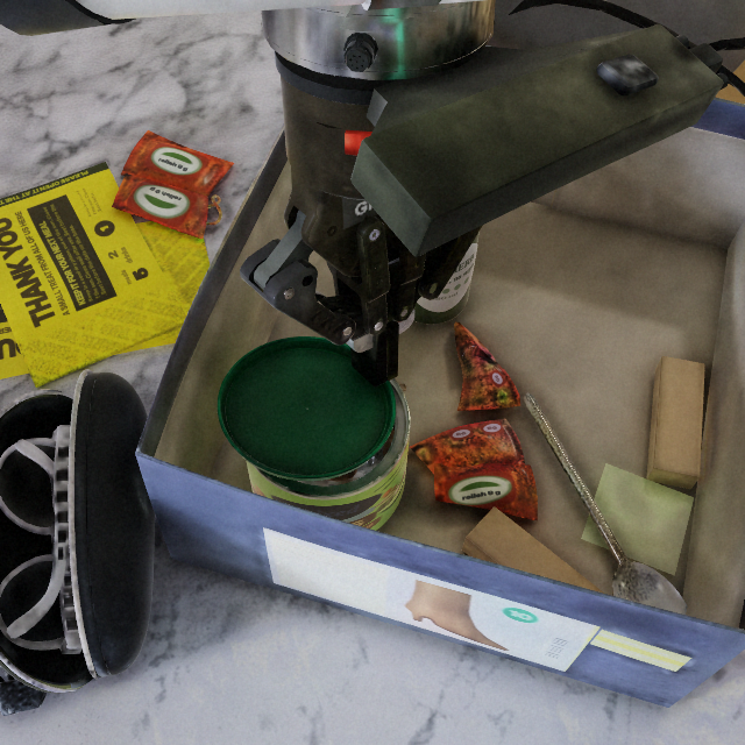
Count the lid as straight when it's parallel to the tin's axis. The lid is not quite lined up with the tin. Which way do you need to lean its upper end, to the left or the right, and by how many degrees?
To the left, 4.6°

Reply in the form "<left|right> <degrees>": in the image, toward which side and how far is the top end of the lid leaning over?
right 4.6

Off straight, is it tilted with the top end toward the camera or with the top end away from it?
Top away

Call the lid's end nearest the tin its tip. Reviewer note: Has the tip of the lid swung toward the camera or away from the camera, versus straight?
The tip has swung 6.8° toward the camera.

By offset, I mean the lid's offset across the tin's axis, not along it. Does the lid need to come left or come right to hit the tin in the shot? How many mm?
Right, 8.9 mm
